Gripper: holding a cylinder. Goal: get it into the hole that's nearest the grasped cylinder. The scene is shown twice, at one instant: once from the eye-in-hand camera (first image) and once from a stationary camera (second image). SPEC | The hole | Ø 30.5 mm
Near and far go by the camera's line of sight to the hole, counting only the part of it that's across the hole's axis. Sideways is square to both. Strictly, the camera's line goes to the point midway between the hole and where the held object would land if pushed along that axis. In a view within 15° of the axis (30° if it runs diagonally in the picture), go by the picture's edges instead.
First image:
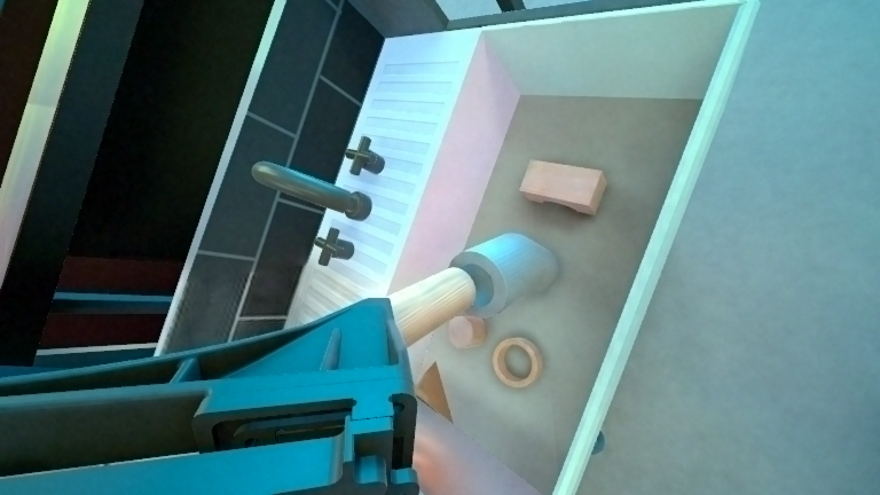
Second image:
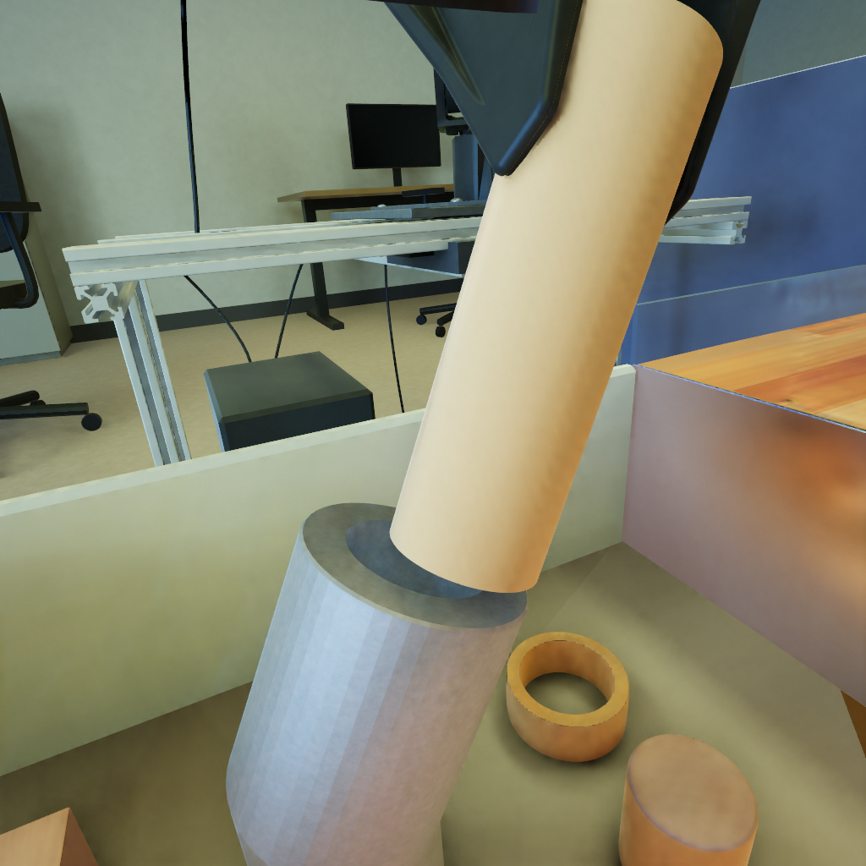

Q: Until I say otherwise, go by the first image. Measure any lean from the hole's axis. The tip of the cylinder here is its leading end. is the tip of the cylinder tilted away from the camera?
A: yes

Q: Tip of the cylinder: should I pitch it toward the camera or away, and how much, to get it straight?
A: Toward, 2.5°

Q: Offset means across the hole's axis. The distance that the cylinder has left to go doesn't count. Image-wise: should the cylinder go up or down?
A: Down

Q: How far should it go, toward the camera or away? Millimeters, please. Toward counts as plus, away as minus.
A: +9.1 mm

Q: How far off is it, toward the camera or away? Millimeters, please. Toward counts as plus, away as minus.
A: -9.1 mm

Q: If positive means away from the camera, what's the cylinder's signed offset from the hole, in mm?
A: +9.1 mm
